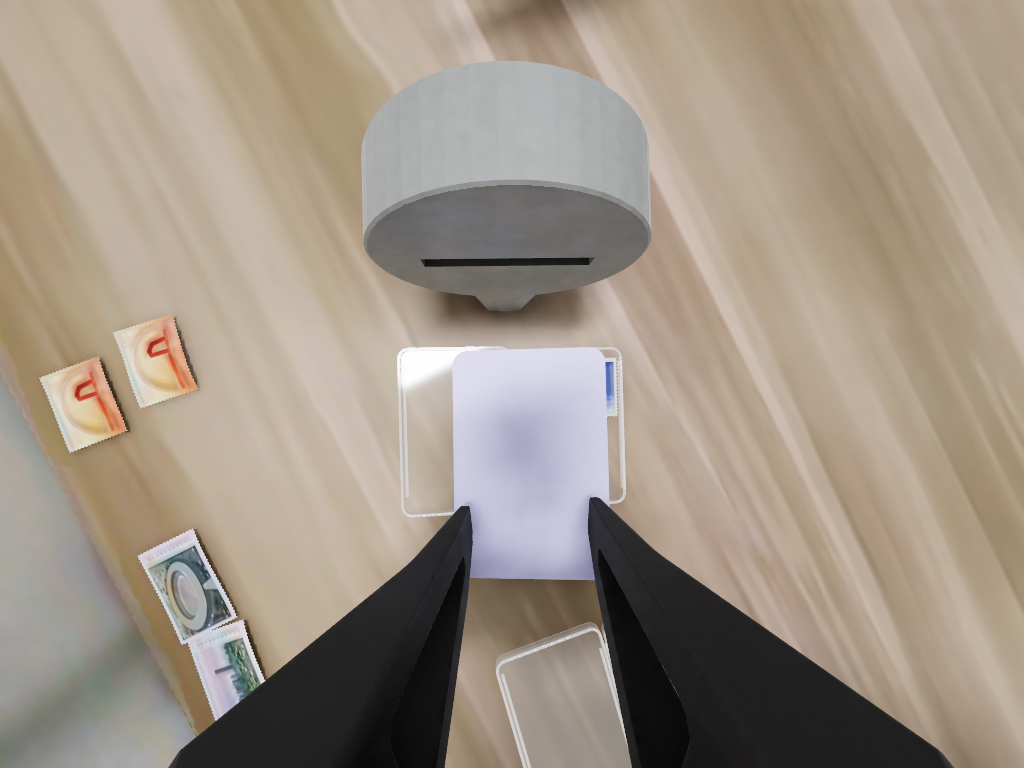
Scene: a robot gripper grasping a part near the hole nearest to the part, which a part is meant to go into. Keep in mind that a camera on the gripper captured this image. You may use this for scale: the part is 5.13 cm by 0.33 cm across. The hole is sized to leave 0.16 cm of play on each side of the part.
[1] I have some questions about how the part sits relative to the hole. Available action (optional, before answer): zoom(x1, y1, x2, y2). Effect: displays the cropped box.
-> zoom(230, 180, 710, 660)
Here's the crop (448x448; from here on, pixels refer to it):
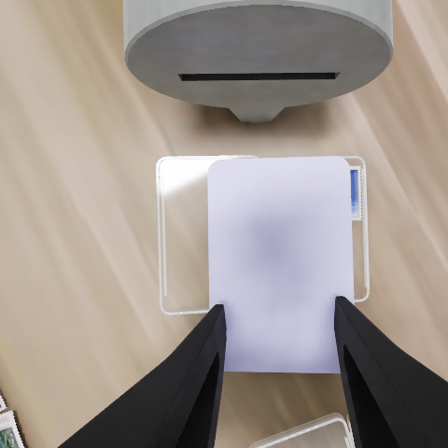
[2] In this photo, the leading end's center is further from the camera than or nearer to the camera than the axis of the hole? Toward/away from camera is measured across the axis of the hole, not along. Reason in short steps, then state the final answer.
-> Leading end at (277, 158), hole at (259, 76)
Gap along the axis ≈ 27.6 mm
Pushed straight in, it lands at (275, 83)
Its miss has a component of 6.8 px further from the camera
Scale that way ≈ 1.0 px/mm
Offset = 6.8 / 1.0 = 6.8 mm
Answer: Further
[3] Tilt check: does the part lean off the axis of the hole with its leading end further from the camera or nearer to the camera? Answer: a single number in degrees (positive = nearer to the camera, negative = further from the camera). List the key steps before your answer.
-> Leading end at (277, 158)
50 mm back along its center line: (280, 296)
If it were straight, that would be at (281, 295)
The difference has a component of 1.5 px nearer to the camera
At about 0.91 px/mm, that's 1.5 / 0.91 = 1.6 mm
Its back end leans asin(1.6 / 50) = 2° that way, so its leading end points further from the camera
Answer: -2
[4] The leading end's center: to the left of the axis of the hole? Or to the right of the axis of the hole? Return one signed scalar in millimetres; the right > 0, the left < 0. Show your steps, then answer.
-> Leading end at (277, 158), hole at (259, 76)
Gap along the axis ≈ 27.6 mm
Pushed straight in, it lands at (275, 83)
Its miss has a component of 15.9 px to the right
Scale that way ≈ 2.81 px/mm
Offset = 15.9 / 2.81 = 5.7 mm
Answer: 5.7
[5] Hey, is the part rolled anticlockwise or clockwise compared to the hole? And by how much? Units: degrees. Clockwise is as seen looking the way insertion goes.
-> 6° anticlockwise
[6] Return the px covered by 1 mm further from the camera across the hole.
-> 1.1
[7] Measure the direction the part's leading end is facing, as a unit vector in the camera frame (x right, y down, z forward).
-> [-0.02, -1.00, 0.04]
